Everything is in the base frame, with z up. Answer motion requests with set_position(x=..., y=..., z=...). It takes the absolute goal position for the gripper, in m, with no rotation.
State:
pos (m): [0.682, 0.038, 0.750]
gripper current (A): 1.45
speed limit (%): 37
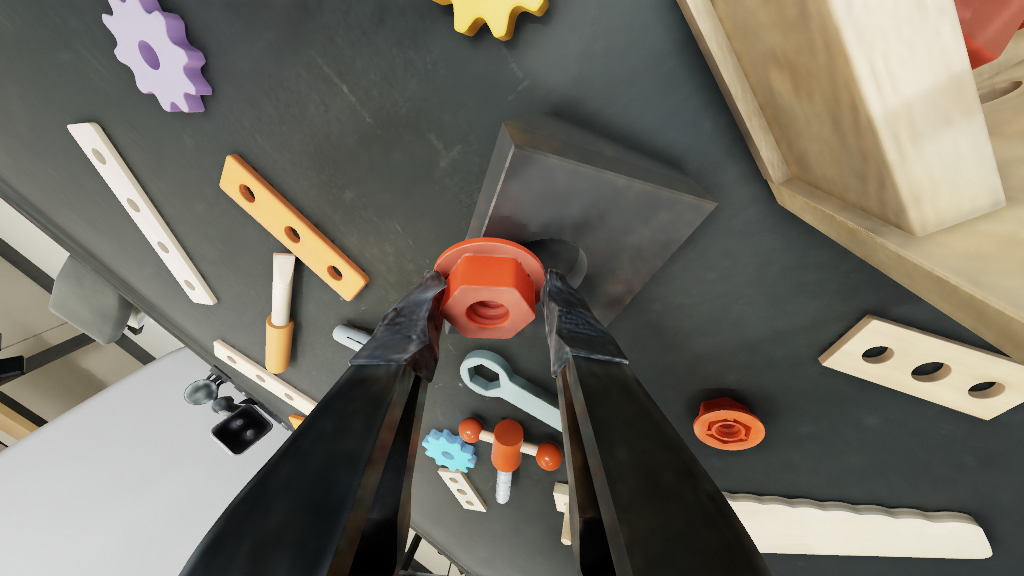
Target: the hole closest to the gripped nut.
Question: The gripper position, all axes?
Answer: [0.682, 0.038, 0.750]
